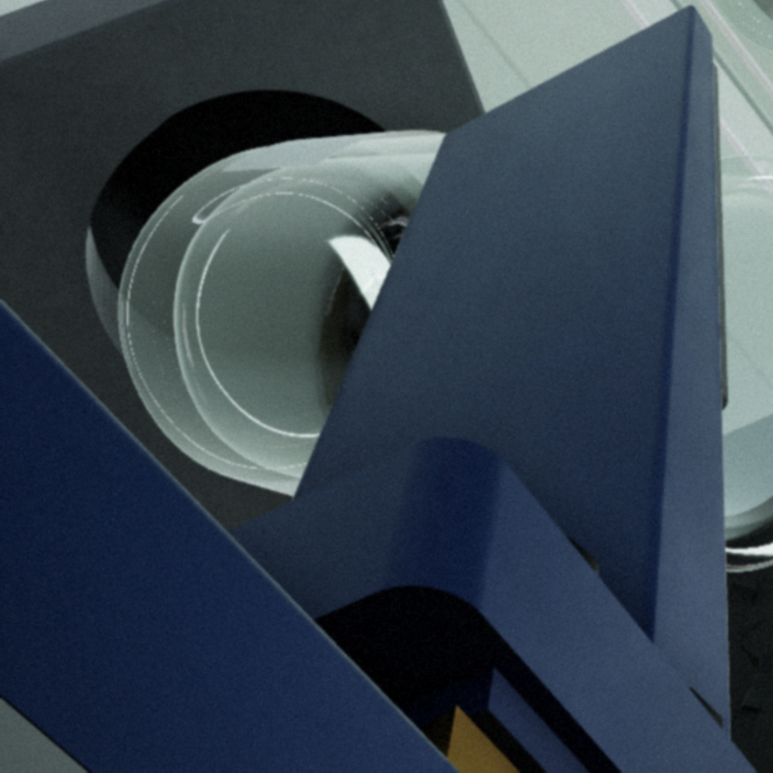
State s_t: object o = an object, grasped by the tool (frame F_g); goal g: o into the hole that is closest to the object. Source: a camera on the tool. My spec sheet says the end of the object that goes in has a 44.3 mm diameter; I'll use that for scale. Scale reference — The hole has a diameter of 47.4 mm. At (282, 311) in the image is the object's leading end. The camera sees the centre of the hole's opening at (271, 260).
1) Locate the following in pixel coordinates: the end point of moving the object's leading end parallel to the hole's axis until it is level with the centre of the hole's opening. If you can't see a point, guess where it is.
(272, 282)
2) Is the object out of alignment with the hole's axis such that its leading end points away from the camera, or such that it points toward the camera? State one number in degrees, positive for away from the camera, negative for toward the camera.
8.6
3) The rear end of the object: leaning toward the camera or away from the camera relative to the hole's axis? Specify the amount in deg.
8.6° toward
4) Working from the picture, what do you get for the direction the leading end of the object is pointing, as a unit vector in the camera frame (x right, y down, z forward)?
[-0.67, -0.02, 0.74]
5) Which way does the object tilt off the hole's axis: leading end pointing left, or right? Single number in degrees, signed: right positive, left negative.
-23.6
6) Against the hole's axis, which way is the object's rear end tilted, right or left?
right
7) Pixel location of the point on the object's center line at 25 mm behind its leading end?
(378, 322)
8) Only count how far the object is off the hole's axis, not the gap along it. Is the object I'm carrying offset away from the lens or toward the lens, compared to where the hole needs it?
It's offset away from the lens.
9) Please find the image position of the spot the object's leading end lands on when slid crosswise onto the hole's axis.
(280, 287)
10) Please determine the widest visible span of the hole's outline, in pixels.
357
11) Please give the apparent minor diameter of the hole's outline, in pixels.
327
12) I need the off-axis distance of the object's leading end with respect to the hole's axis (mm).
3
